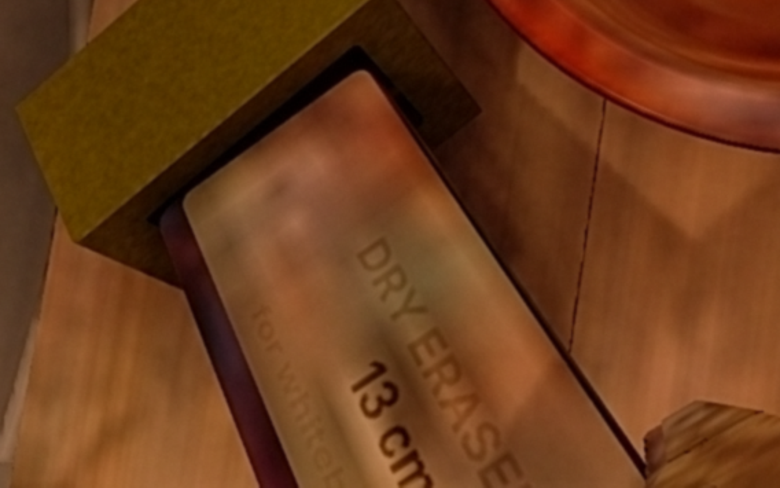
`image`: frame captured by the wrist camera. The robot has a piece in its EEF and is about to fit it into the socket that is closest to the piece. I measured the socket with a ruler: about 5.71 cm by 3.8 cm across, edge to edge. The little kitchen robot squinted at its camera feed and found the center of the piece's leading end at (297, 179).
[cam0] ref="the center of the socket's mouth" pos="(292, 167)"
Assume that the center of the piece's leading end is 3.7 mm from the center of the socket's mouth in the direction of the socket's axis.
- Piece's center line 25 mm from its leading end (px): (341, 262)
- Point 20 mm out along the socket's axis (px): (333, 234)
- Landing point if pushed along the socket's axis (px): (290, 167)
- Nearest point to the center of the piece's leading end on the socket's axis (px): (299, 179)
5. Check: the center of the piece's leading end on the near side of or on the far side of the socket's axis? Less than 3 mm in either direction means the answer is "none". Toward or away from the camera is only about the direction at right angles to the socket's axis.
none
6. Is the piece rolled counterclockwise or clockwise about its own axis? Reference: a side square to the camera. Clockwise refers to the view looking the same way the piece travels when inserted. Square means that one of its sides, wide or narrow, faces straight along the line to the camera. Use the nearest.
Counterclockwise
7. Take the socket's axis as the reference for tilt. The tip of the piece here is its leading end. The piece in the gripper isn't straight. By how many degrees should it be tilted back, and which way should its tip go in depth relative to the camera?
7°, tip toward the camera
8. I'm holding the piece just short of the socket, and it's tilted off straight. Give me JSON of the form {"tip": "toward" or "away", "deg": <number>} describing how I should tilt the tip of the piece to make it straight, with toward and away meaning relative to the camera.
{"tip": "toward", "deg": 7}
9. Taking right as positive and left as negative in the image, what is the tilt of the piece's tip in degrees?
3°
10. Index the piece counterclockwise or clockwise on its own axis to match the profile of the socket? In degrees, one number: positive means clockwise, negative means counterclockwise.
-4
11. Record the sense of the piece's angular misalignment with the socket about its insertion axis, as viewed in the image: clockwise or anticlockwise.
clockwise
